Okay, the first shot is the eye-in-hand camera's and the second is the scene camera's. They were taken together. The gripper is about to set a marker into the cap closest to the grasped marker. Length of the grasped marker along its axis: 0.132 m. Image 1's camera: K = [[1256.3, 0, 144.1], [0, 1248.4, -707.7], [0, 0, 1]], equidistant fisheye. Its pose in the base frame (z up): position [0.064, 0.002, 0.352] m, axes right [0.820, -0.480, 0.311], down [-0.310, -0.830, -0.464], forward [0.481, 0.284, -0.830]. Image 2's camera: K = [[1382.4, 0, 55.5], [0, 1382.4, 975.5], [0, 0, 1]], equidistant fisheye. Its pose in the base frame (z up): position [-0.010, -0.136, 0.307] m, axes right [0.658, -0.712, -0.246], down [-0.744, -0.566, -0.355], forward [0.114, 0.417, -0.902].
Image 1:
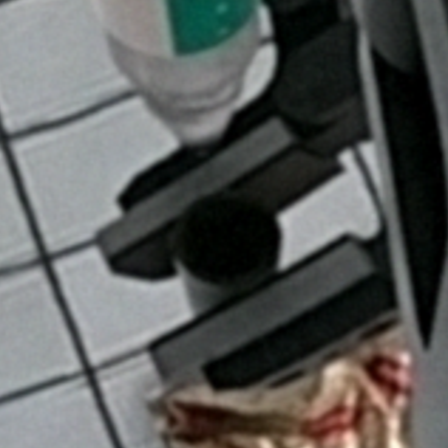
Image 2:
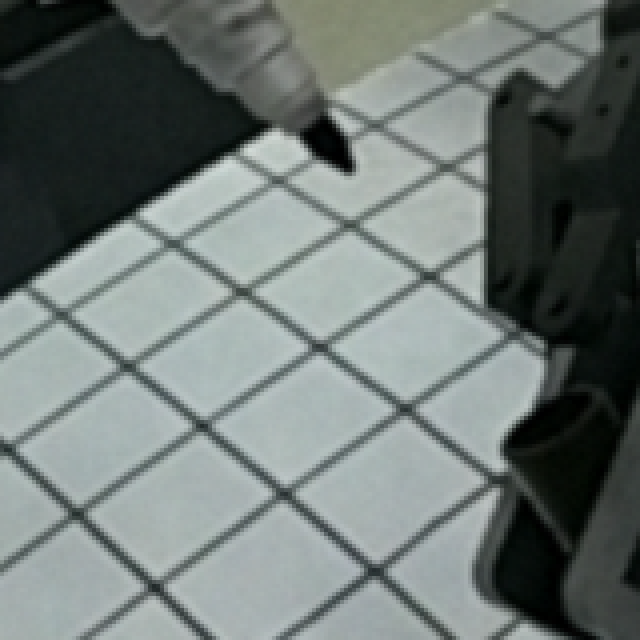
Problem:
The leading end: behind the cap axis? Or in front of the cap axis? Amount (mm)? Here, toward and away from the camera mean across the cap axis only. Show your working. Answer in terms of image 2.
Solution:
Image 2: leading end at [353, 173], cap at [549, 420]
Image 1: leading end at [201, 149], cap at [227, 236]
Let g be the gap along the axis, d the offset away from image 2's camera, and s the offset to the right in image 2
s ≈ -1.8 mm
In image 2 it looks 36.7 mm out along the axis: 0.94 g + 0.33 d = 36.7
In image 1 it looks 11.2 mm out along the axis: 0.34 g + 0.93 d - 0.11 s = 11.2
Solving: g = 40.0 mm, d = -2.8 mm
Answer: in front, 2.8 mm
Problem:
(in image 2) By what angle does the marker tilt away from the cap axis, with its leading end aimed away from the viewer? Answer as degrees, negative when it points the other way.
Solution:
-2
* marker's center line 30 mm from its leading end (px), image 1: [182, 25]
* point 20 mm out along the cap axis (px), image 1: [223, 188]
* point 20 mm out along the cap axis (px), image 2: [461, 293]
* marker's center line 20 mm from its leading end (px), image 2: [241, 44]
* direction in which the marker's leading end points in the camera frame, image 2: [0.66, 0.65, 0.38]
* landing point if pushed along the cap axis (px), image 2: [541, 434]
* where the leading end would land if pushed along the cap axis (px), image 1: [213, 252]
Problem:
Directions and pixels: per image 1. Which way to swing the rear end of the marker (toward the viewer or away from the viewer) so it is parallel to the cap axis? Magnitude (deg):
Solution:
toward, 2 degrees
